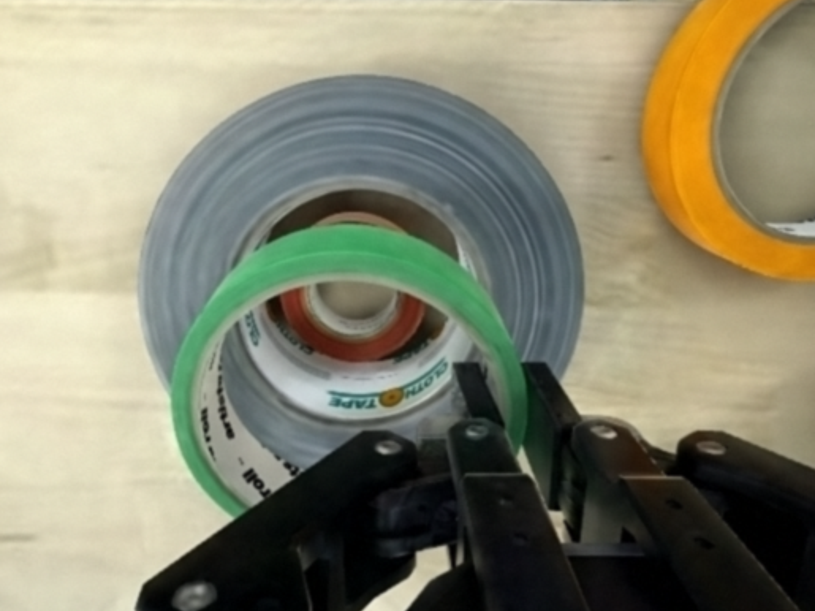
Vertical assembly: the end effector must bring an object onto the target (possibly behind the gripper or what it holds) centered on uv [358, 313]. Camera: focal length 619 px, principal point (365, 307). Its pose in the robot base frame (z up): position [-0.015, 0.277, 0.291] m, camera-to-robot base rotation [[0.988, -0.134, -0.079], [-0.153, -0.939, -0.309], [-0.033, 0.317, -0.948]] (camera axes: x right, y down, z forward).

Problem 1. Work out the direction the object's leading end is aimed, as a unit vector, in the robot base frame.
[0.01, 0.08, -1.00]
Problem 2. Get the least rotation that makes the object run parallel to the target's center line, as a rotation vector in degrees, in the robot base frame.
[-4, 1, 0]
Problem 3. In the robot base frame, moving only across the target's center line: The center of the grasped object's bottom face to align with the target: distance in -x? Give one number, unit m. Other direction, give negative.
-0.0032
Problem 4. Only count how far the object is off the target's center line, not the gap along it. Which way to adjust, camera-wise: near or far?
Near.
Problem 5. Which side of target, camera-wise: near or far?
Far.
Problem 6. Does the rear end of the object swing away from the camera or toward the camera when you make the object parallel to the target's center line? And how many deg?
toward, 4.5 degrees
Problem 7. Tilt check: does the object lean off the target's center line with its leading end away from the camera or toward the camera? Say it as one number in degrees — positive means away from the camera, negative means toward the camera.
-4.5
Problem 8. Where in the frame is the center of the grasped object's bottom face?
(351, 373)
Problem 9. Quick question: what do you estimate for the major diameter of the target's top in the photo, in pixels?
448 px
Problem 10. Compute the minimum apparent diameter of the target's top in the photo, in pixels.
424 px
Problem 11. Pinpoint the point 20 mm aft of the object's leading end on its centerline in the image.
(347, 410)
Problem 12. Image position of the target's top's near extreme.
(389, 74)
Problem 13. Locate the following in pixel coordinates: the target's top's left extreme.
(134, 284)
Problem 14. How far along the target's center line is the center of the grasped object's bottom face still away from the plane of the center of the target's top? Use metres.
0.0176 m
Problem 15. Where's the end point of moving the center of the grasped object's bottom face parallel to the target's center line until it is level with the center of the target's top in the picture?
(354, 350)
